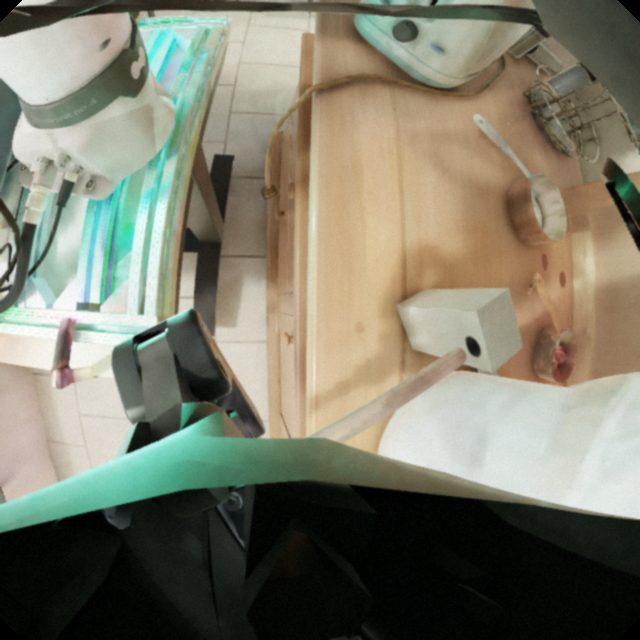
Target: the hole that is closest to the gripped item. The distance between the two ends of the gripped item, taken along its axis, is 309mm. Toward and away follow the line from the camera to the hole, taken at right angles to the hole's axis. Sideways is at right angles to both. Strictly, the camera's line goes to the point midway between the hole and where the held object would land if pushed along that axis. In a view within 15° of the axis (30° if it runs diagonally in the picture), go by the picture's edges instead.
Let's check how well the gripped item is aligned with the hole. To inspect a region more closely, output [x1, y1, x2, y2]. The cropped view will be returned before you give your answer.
[400, 300, 500, 400]
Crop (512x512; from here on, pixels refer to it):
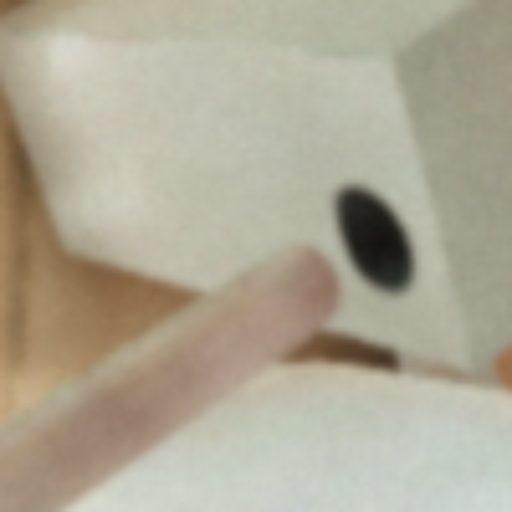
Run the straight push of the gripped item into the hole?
Not yet. Tilt the gripped item's tail end 4° further from the camera, pivoting on its leading end. Then push it straight in.
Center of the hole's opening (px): (373, 239)
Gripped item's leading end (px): (318, 273)
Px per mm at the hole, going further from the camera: 4.3
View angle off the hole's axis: 56°
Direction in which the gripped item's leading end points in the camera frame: [0.87, -0.42, 0.27]
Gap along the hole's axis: 10 mm
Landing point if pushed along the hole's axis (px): (370, 235)
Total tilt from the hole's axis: 5°
